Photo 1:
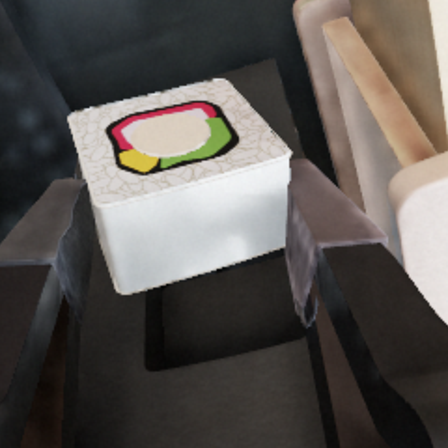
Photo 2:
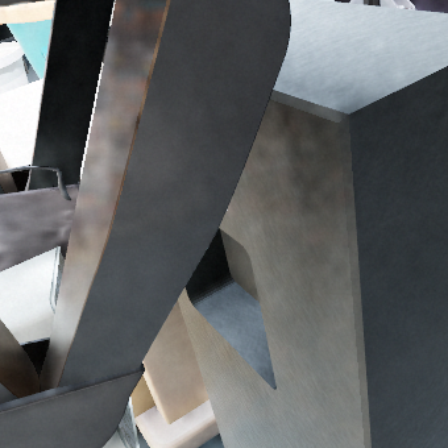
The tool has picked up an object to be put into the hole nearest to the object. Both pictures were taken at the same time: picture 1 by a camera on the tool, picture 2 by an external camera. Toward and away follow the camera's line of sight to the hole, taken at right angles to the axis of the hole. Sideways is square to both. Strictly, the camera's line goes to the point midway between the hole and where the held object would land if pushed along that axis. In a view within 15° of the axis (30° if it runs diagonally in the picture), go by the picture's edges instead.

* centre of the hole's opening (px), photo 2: (212, 281)
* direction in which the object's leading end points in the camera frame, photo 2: [0.91, -0.41, 0.10]
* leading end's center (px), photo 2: (97, 346)
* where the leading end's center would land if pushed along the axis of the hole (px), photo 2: (212, 281)
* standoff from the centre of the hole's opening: 27 mm
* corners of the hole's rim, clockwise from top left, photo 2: (152, 177), (248, 250), (278, 394), (189, 302)
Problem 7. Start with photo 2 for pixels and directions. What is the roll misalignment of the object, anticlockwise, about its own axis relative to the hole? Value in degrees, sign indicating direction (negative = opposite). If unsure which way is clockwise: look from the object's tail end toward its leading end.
17
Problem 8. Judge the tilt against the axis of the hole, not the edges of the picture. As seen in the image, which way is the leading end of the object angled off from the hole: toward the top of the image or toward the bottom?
bottom
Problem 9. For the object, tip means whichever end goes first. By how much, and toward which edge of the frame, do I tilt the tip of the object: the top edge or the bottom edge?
4° toward the top edge
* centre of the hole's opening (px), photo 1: (219, 294)
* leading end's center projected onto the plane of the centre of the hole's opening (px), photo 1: (219, 294)
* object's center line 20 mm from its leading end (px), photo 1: (171, 141)
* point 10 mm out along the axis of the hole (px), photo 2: (172, 304)
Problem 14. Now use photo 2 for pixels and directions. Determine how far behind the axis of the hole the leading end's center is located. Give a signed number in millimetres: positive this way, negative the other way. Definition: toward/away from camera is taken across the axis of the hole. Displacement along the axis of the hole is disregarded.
0
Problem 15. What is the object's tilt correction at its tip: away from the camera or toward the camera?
The tip needs 12° away from the camera.
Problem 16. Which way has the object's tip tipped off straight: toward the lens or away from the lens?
Toward the lens, by 12°.
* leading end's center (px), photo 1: (182, 219)
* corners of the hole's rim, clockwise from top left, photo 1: (145, 256), (283, 220), (310, 336), (144, 373)
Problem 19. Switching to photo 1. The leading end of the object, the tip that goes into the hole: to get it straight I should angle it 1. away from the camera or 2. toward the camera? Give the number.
1
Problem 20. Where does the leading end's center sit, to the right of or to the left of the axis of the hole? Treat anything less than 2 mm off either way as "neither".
neither
